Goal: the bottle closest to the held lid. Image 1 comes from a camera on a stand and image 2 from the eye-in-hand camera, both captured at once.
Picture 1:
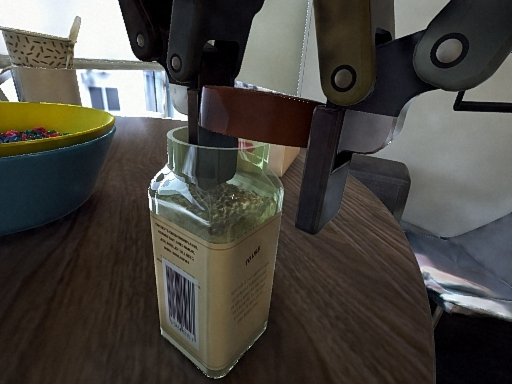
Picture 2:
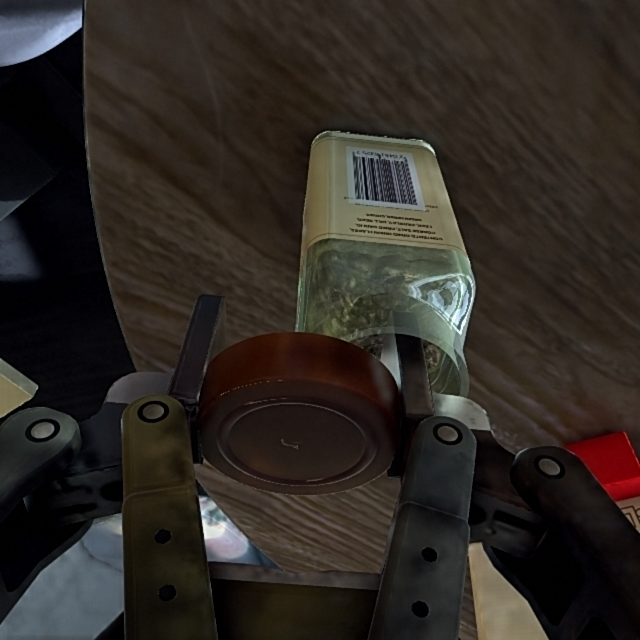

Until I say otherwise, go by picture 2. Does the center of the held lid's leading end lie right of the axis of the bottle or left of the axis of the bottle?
Left

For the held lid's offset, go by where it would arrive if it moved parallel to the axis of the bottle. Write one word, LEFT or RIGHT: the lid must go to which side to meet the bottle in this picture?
RIGHT

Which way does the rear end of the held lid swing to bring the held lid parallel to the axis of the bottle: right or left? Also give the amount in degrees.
1 degree right

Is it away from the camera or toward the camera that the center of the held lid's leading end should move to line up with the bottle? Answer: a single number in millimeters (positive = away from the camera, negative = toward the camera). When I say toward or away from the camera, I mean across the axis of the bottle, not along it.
1.9

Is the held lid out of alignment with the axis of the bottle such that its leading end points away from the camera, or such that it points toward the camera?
Toward

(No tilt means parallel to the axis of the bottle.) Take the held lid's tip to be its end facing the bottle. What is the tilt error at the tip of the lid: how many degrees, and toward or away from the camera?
8° toward the camera

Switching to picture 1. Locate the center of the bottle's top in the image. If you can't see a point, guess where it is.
x=220, y=135

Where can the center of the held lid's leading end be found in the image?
x=265, y=134

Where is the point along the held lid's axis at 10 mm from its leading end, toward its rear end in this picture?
x=270, y=103

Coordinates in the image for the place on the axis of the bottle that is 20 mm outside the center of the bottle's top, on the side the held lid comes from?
x=221, y=78

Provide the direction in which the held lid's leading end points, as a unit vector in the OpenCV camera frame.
[-0.15, 0.94, 0.30]

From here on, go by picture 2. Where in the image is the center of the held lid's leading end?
x=299, y=399

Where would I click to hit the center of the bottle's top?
x=385, y=390

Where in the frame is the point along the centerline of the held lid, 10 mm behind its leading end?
x=297, y=436

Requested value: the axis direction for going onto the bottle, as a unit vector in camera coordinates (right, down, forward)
[0.01, -0.62, 0.79]

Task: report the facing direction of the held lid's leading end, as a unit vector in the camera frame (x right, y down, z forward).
[0.03, -0.72, 0.70]

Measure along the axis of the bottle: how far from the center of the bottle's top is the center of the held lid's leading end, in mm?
4.2 mm

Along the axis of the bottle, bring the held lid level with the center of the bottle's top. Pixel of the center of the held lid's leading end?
x=300, y=386

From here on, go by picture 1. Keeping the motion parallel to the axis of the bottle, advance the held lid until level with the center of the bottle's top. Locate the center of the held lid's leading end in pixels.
x=264, y=146

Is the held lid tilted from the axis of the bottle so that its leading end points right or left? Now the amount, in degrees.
5 degrees left

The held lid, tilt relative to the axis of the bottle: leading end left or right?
Left
